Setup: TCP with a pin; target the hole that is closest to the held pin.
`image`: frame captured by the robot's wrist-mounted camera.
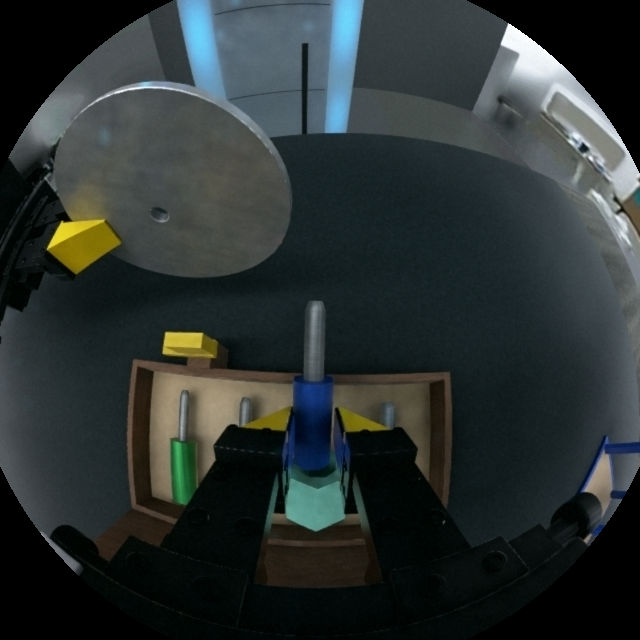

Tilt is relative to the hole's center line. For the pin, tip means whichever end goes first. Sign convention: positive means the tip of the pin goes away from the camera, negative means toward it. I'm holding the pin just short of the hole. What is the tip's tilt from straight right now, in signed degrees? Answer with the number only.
-3

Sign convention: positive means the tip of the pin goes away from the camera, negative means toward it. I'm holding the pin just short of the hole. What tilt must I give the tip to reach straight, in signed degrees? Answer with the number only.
3
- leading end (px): [311, 460]
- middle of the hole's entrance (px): [317, 465]
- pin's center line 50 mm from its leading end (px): [313, 368]
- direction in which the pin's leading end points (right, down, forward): [-0.03, 1.00, 0.04]
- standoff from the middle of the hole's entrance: 0.30 cm
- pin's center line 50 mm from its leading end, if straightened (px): [313, 369]
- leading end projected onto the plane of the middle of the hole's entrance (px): [311, 464]
